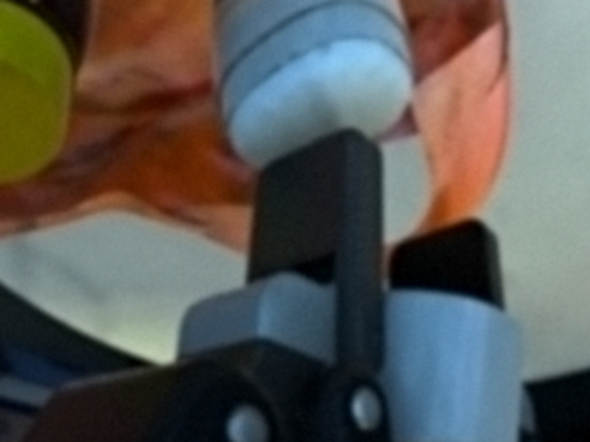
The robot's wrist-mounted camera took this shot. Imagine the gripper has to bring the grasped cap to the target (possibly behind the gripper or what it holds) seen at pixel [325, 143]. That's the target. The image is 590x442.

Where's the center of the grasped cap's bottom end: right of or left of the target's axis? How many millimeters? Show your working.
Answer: Leading end at [386, 330], target at [325, 143]
Gap along the axis ≈ 40.7 mm
Pushed straight on, it lands at [343, 135]
Its miss has a component of 18.7 px right
Scale that way ≈ 5.24 px/mm
Offset = 18.7 / 5.24 = 3.6 mm
So: Right, 3.6 mm
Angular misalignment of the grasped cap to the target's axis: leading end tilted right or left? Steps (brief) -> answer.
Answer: Leading end at [386, 330]
10 mm back along its center line: [378, 390]
If it were straight, that would be at [399, 387]
The difference has a component of 21.9 px left
At about 6.59 px/mm, that's 21.9 / 6.59 = 3.3 mm
Its tail end leans asin(3.3 / 10) = 19° that way, so its leading end points right
So: Right
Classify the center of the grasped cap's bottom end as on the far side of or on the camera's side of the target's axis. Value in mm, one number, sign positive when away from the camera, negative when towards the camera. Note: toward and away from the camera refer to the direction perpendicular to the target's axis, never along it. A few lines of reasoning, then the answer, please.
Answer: Leading end at [386, 330], target at [325, 143]
Gap along the axis ≈ 40.7 mm
Pushed straight on, it lands at [343, 135]
Its miss has a component of 4.3 px towards the camera
Scale that way ≈ 3.31 px/mm
Offset = 4.3 / 3.31 = 1.3 mm
So: -1.3
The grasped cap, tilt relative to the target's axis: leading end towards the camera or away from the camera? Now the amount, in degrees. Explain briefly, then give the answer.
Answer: If it were straight, the grasped cap would be seen about 67° from end-on
It's seen about 73° from end-on
Its tail end leans 73 - 67 = 6° away from the camera, so its leading end points towards the camera
So: Towards, 6°
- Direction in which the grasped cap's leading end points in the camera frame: [0.13, -0.80, 0.58]
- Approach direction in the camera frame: [-0.20, -0.72, 0.66]
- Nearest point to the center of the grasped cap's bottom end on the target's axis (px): [365, 337]
